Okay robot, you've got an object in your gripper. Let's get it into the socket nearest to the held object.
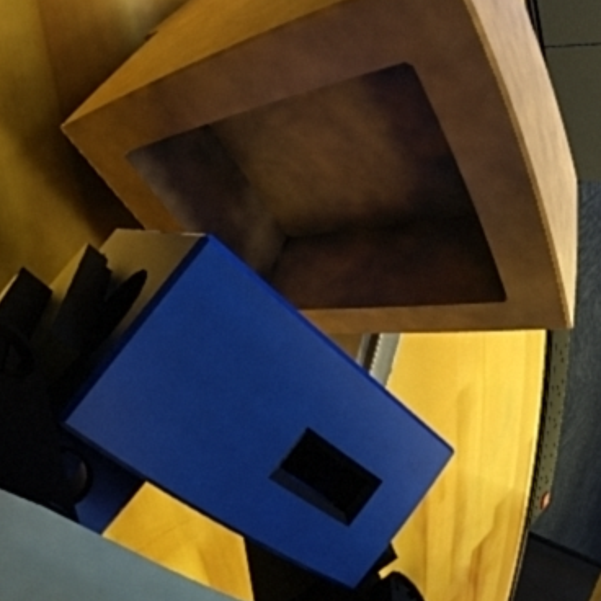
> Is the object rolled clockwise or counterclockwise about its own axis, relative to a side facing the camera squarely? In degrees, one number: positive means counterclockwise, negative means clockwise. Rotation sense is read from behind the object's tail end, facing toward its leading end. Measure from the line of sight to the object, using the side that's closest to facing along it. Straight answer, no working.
-24

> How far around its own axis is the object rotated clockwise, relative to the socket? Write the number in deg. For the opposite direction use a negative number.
-16

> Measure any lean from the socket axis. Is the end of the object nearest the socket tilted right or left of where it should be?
right

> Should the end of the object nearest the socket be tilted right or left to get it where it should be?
left

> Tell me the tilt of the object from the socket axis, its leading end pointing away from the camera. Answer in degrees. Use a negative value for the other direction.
-21

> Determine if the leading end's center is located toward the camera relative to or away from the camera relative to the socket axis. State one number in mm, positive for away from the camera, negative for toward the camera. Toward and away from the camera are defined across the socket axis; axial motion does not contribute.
+0.7

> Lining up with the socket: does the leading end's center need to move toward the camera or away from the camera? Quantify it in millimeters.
0.7 mm toward

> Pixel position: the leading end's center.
(257, 321)

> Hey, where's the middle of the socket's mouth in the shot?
(308, 223)

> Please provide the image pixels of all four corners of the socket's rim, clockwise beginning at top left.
(122, 153), (410, 60), (508, 301), (251, 310)

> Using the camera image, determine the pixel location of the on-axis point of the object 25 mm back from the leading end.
(185, 413)

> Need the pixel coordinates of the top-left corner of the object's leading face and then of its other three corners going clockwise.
(118, 226), (208, 230), (459, 451), (278, 359)

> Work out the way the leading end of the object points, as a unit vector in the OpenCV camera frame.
[0.61, -0.77, 0.20]

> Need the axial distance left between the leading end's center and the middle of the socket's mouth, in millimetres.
29.7

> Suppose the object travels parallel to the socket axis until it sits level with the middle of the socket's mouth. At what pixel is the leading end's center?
(305, 223)
